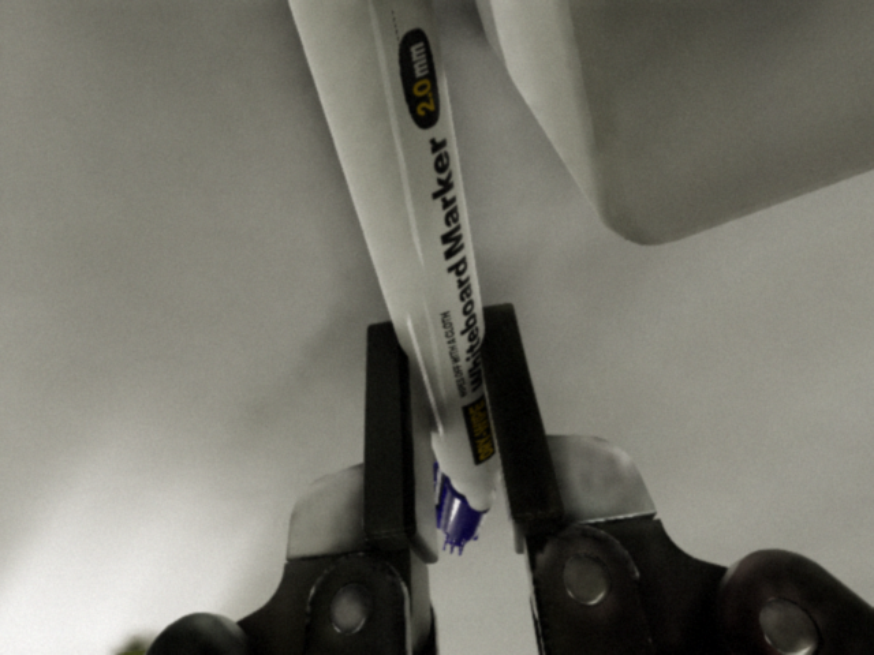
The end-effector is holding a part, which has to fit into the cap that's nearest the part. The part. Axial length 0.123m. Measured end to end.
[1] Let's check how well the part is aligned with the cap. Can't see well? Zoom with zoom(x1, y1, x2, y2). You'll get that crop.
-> zoom(370, 420, 590, 640)
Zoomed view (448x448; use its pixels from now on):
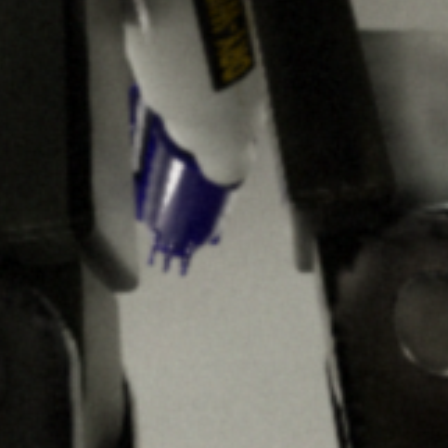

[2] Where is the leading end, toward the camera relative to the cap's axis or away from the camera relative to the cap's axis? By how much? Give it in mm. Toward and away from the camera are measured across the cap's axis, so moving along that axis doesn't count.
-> Toward, 12.6 mm

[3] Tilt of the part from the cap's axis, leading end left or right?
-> Right

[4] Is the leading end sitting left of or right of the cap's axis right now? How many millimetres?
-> Right, 6.1 mm

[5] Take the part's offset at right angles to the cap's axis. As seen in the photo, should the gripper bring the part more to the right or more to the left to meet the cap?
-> It should bring it more to the left.

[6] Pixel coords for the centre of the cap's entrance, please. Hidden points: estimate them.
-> (206, 119)

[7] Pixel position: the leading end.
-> (232, 185)

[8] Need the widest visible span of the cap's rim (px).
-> 91 px

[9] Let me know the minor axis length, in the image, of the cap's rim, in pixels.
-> 79 px

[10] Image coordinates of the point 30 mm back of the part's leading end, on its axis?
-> (202, 57)

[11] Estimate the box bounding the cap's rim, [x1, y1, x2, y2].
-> [162, 80, 249, 161]

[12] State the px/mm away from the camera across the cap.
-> 6.0

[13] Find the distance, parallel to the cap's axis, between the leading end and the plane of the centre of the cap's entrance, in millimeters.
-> 8.4 mm

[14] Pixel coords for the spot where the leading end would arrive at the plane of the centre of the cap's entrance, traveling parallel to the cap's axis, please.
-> (222, 213)
